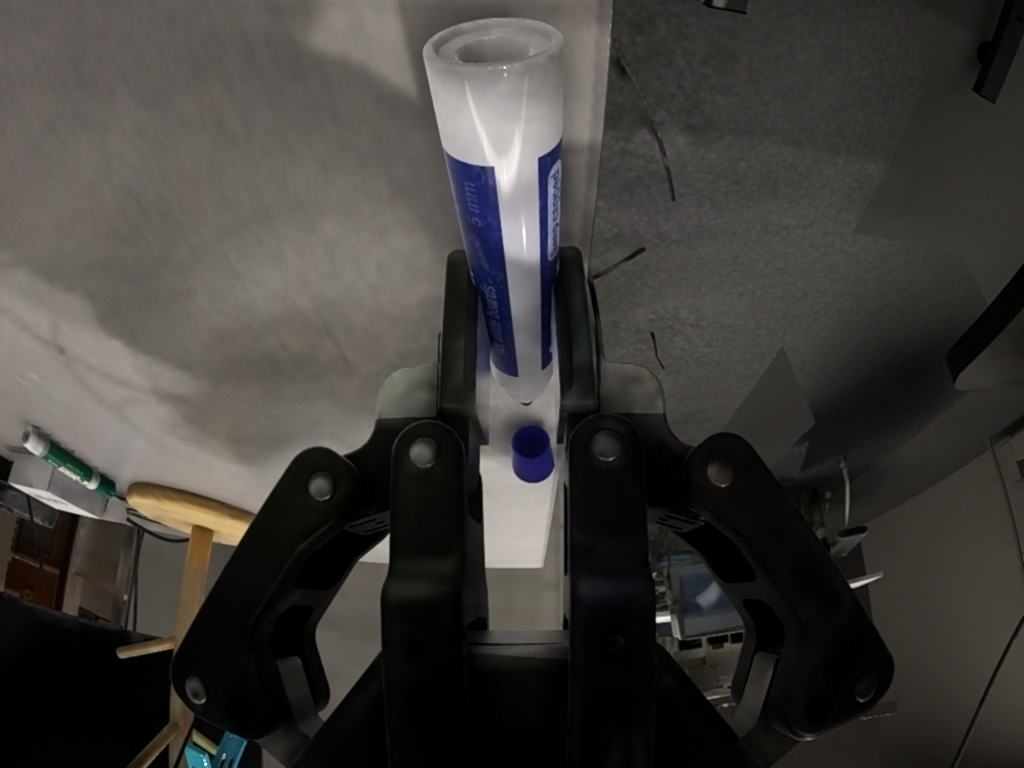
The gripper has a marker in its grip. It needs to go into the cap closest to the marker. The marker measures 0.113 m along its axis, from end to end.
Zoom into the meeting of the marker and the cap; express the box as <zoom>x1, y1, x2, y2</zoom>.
<zoom>460, 300, 660, 500</zoom>
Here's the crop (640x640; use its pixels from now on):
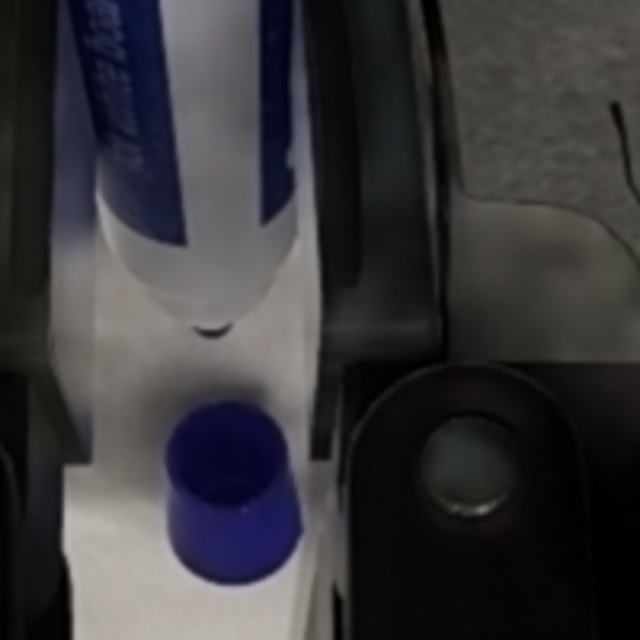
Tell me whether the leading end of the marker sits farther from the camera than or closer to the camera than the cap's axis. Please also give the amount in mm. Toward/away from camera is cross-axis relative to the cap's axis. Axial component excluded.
closer, 3.2 mm
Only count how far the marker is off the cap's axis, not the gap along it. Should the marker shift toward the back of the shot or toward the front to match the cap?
Toward the back
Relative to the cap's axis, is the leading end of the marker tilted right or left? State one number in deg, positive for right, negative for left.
-1
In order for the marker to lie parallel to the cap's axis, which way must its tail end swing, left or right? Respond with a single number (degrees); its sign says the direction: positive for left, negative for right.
1
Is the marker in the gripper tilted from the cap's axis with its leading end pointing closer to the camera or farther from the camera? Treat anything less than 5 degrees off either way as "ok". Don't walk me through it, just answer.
farther
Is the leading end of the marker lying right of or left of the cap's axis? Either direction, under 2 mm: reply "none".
none
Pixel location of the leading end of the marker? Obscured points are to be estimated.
(214, 326)
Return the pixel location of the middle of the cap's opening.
(226, 455)
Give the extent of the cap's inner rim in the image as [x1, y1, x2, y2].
[172, 407, 280, 504]
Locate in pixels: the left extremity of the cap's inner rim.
(172, 461)
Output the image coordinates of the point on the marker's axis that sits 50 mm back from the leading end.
(191, 46)
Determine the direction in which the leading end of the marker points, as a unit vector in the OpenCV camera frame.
[0.06, 0.43, 0.90]
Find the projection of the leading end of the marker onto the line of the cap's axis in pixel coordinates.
(209, 299)
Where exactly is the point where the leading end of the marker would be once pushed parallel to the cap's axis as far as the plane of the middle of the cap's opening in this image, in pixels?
(231, 478)
